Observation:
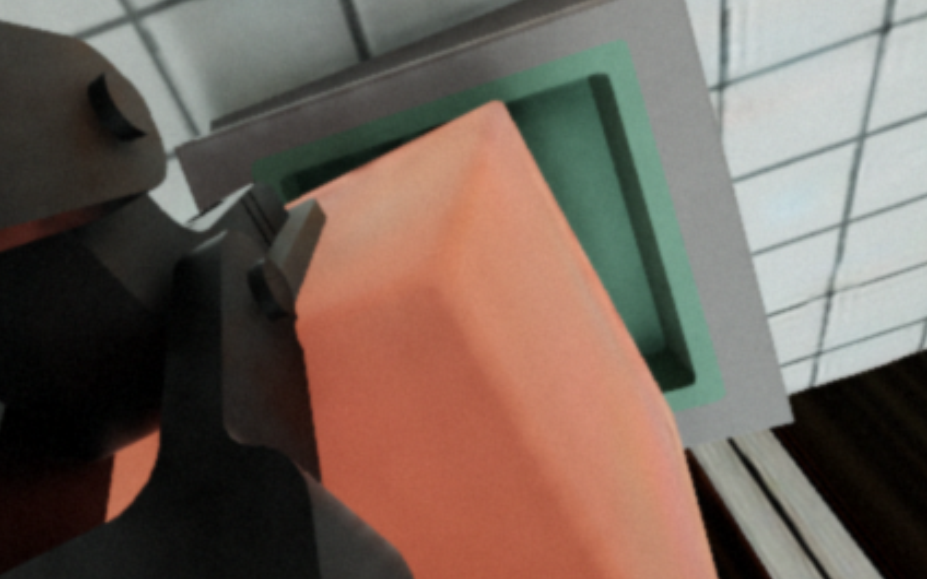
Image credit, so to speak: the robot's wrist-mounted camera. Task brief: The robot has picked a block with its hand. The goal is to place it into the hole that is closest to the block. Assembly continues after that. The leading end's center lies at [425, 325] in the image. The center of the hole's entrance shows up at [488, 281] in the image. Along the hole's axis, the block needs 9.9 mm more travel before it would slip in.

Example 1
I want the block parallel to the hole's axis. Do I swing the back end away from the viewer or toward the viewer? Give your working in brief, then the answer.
Leading end at [425, 325]
30 mm back along its center line: [392, 423]
If it were straight, that would be at [432, 406]
The difference has a component of 13.2 px away from the viewer
At about 5.93 px/mm, that's 13.2 / 5.93 = 2.2 mm
Its back end leans asin(2.2 / 30) = 4° that way, so its leading end points toward the viewer
Answer: Toward

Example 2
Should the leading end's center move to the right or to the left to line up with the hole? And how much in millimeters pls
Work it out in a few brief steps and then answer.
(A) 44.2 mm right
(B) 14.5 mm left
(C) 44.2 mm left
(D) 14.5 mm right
Leading end at [425, 325], hole at [488, 281]
Gap along the axis ≈ 9.9 mm
Pushed straight in, it lands at [423, 305]
Its miss has a component of 68.5 px to the left
Scale that way ≈ 4.74 px/mm
Offset = 68.5 / 4.74 = 14.5 mm
Answer: D

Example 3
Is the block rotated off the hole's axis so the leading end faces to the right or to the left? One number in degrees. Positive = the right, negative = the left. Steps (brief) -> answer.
Leading end at [425, 325]
30 mm back along its center line: [392, 423]
If it were straight, that would be at [432, 406]
The difference has a component of 43.5 px to the left
At about 6.4 px/mm, that's 43.5 / 6.4 = 6.8 mm
Its back end leans asin(6.8 / 30) = 13° that way, so its leading end points to the right
Answer: 13

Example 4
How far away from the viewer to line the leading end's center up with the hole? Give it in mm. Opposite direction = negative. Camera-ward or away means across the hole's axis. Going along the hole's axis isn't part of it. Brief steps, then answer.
Leading end at [425, 325], hole at [488, 281]
Gap along the axis ≈ 9.9 mm
Pushed straight in, it lands at [423, 305]
Its miss has a component of 11.8 px away from the viewer
Scale that way ≈ 4.47 px/mm
Offset = 11.8 / 4.47 = 2.6 mm
Answer: -2.6

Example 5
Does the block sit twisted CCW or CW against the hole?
It sits twisted 11° CCW.

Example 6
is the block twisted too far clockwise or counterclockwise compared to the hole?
counterclockwise

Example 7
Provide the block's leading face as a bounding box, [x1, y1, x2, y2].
[206, 93, 676, 500]

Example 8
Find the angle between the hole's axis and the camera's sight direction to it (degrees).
22

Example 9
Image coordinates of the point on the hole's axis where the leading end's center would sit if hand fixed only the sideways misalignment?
[495, 299]

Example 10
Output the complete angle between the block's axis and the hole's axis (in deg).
14
